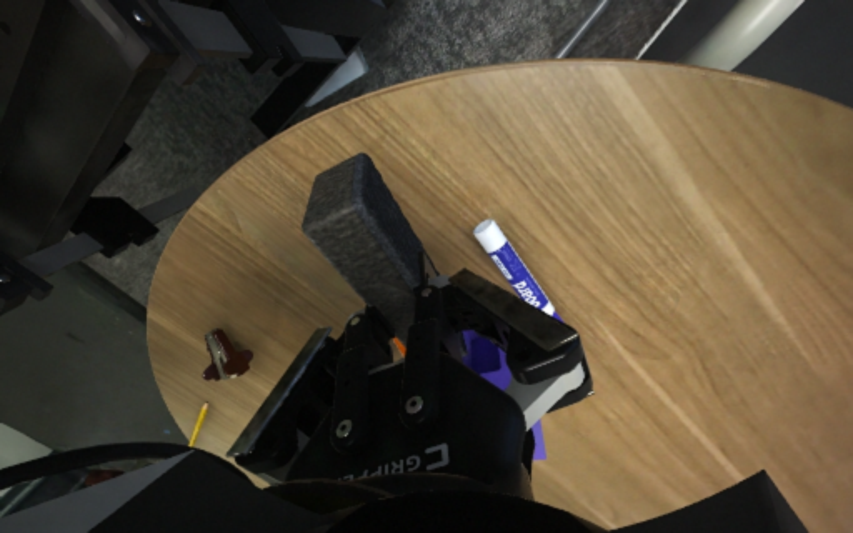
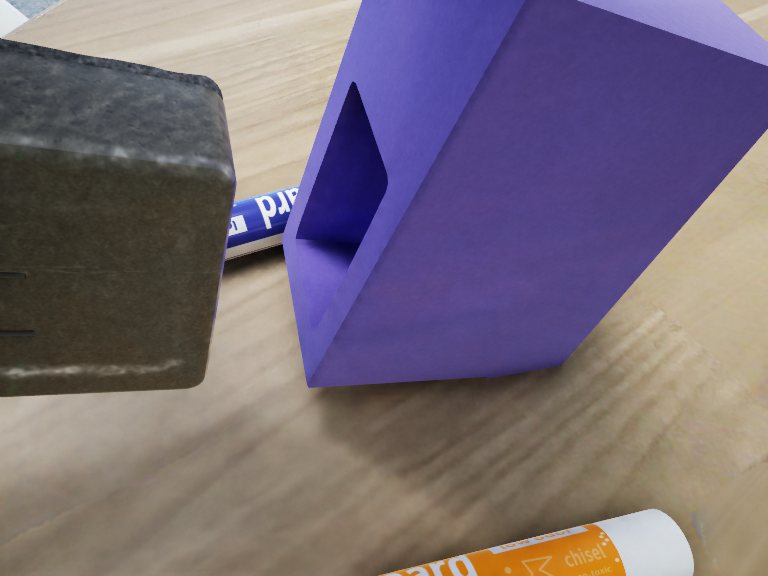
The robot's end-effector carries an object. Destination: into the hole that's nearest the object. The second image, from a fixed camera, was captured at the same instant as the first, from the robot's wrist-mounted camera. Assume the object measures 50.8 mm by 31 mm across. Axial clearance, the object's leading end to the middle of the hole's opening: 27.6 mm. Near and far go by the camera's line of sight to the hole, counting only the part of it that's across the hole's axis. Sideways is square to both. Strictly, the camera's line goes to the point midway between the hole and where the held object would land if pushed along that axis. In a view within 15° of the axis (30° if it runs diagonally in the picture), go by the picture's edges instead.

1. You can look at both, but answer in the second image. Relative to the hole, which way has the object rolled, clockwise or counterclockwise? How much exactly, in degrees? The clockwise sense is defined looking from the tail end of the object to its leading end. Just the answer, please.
counterclockwise, 10 deg

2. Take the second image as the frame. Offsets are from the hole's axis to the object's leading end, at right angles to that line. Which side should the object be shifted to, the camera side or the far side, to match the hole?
The far side, 15 mm.

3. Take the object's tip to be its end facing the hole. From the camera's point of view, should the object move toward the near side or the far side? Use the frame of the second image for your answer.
Toward the far side.

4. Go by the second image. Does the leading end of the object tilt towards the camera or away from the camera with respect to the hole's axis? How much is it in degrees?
towards, 1 deg
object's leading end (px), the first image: [441, 333]
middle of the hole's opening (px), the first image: [475, 340]
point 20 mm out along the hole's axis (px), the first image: [466, 326]
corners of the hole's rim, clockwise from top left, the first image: [454, 316], [493, 306], [501, 370], [455, 378]
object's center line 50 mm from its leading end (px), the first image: [409, 287]
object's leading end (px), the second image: [214, 243]
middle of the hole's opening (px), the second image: [331, 217]
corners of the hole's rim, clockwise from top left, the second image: [353, 75], [390, 185], [313, 337], [294, 237]
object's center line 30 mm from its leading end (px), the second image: [20, 231]
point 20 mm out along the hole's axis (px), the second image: [243, 209]
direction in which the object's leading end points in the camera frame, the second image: [0.91, 0.03, 0.41]
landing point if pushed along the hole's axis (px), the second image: [353, 251]
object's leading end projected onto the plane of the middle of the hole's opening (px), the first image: [456, 352]
